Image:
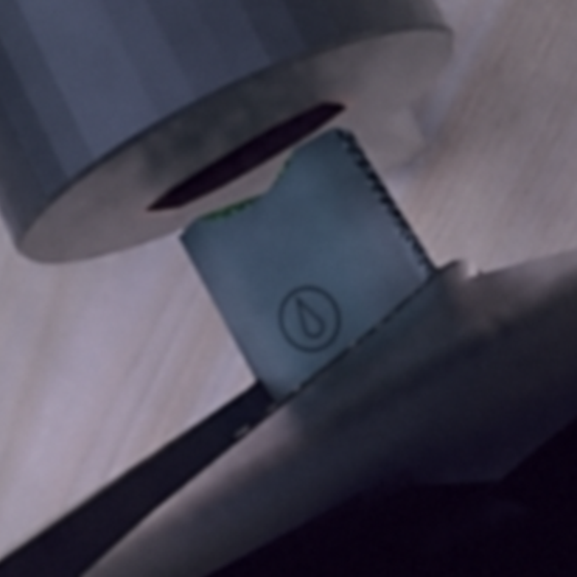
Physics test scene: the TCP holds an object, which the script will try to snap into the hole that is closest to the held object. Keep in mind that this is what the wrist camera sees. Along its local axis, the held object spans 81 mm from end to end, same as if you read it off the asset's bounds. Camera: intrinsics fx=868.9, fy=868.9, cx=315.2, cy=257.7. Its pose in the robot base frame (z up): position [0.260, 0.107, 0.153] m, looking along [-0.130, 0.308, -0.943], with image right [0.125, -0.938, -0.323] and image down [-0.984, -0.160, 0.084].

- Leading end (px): (265, 185)
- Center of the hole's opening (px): (245, 159)
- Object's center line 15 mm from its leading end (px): (327, 293)
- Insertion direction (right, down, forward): [-0.45, -0.89, 0.08]
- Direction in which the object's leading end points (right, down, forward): [-0.50, -0.86, 0.14]
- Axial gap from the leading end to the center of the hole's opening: 4 mm
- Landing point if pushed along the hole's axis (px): (251, 158)
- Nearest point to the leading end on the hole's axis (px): (259, 186)
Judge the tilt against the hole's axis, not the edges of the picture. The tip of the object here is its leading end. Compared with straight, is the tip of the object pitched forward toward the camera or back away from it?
The tip is pitched back away from the camera.
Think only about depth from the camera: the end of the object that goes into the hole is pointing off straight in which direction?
Away from the camera
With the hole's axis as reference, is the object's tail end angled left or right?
Right
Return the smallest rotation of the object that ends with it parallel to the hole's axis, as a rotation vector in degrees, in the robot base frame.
[1, -2, -4]
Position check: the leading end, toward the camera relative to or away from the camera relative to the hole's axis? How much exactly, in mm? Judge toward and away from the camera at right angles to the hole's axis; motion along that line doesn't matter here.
1 mm away
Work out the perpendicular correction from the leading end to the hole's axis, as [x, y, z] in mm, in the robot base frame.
[-0.2, 0.2, 1.2]
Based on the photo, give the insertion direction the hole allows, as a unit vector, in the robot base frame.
[0.81, 0.59, 0.00]
